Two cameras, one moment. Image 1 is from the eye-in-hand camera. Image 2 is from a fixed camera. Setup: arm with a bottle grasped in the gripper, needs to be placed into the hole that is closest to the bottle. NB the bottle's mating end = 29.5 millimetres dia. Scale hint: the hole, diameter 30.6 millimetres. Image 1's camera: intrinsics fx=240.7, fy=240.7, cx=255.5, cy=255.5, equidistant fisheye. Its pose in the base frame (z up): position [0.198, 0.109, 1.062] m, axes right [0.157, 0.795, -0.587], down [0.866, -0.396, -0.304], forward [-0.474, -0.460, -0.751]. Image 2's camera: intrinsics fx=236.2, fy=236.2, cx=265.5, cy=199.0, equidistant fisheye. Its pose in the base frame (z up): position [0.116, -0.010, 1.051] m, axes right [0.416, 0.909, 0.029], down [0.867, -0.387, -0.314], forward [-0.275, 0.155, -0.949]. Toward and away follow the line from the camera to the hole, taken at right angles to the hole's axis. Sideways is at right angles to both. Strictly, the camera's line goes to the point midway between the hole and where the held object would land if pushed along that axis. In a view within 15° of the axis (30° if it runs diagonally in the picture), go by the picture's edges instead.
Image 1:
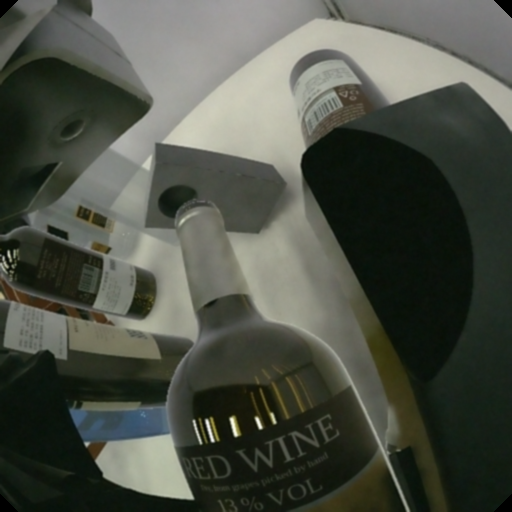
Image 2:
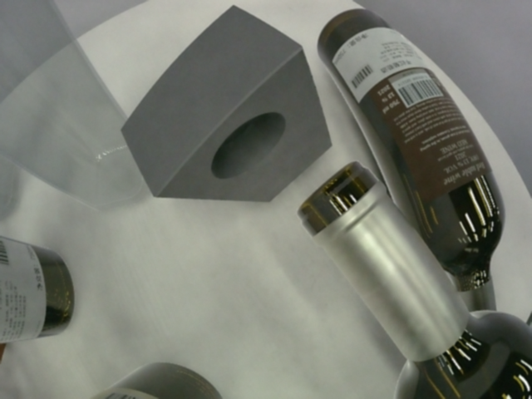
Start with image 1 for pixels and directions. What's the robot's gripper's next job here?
Move the bottle 10 mm left and 7 mm to the far side. Then slide it straight in.
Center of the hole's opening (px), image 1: (178, 202)
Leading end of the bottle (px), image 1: (196, 214)
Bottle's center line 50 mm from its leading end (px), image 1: (215, 279)
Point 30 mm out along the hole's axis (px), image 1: (183, 230)
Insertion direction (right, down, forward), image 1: [-0.33, -0.76, 0.56]
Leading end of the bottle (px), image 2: (326, 186)
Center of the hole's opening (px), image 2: (250, 147)
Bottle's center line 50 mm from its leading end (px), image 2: (412, 298)
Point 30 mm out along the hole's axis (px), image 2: (309, 217)
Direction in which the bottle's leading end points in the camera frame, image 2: [-0.61, -0.76, 0.21]
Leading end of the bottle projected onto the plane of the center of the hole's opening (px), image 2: (278, 133)
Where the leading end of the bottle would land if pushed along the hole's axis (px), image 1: (190, 192)
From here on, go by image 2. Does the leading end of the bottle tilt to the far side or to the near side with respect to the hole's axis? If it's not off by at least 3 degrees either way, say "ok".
ok
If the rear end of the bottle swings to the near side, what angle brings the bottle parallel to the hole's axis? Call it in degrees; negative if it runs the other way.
1
